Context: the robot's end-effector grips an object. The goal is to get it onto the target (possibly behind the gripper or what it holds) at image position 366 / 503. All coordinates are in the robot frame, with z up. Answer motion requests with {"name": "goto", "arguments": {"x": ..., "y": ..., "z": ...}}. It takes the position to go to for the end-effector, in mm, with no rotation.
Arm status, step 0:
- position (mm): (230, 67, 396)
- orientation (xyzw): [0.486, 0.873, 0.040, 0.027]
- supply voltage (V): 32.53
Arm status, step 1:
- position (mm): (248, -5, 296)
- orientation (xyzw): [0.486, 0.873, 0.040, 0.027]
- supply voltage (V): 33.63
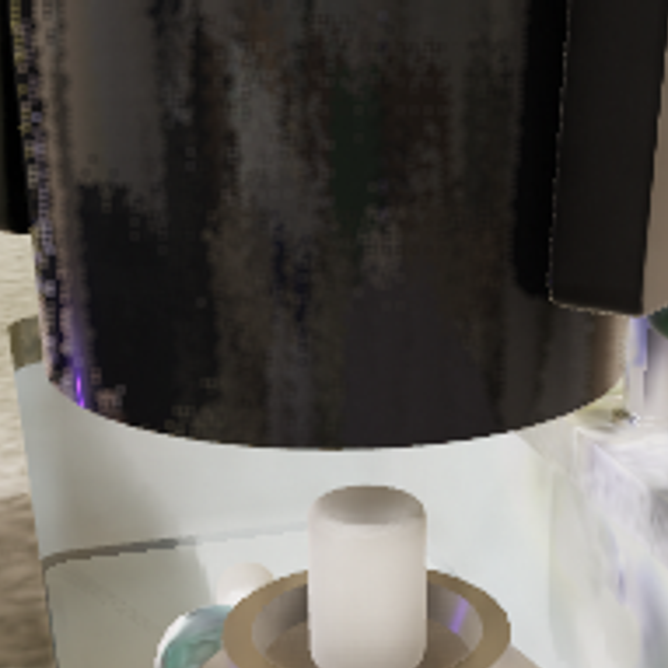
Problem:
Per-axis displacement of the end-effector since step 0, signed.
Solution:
(18, -72, -100)
